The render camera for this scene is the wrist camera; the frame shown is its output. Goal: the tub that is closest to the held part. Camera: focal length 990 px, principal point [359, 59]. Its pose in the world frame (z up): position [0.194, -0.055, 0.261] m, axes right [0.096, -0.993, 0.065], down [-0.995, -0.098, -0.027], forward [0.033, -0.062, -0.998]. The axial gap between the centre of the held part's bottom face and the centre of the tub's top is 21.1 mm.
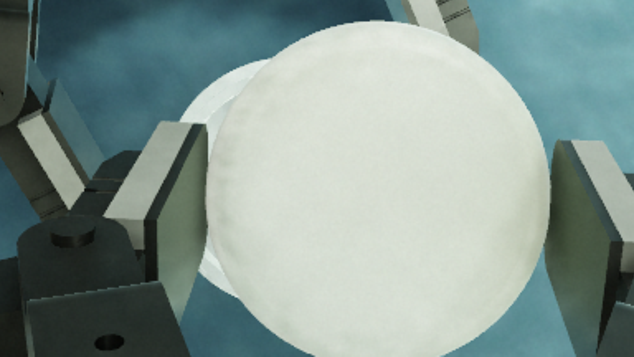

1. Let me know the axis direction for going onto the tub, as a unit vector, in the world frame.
[0.00, 0.00, -1.00]
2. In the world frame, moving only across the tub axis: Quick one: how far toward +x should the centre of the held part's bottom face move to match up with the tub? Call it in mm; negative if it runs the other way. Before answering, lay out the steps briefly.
Move to the right ≈ -14.9 mm, along [0.10, -1.00, 0.00]
Move toward the bottom of the picture ≈ 2.1 mm, along [-1.00, -0.10, 0.00]
x: -14.9 × 0.1 + 2.1 × -1.0 = -3.6 mm
=> -3.6
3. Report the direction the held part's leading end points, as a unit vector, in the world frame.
[0.08, -0.05, -1.00]
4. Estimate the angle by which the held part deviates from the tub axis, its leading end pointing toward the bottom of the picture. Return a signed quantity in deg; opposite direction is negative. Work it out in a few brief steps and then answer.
Leading end at [376, 186]
10 mm back along its center line: [378, 197]
If it were straight, that would be at [382, 193]
The difference has a component of 4.6 px toward the bottom of the picture
At about 6.38 px/mm, that's 4.6 / 6.38 = 0.7 mm
Its back end leans asin(0.7 / 10) = 4° that way, so its leading end points toward the top of the picture
=> -4
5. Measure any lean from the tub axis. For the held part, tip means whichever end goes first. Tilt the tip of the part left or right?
Left
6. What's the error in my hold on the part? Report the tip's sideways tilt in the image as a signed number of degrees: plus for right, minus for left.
3°
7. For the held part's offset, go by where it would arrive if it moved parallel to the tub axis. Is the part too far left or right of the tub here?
right
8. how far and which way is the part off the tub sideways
14.9 mm right
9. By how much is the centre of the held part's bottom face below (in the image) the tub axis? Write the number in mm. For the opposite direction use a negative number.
-2.1
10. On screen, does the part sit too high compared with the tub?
Yes
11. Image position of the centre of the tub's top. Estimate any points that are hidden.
[288, 187]
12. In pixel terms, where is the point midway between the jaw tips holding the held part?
[378, 196]
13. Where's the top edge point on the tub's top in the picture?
[288, 69]
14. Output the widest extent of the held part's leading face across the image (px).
331
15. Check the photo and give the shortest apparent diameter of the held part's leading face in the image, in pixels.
326
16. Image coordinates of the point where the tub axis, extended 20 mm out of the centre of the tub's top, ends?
[287, 199]
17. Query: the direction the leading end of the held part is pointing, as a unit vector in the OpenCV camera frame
[-0.01, -0.05, 1.00]
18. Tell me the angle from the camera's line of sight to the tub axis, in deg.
6
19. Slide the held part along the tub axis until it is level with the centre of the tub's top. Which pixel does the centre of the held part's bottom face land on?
[367, 175]
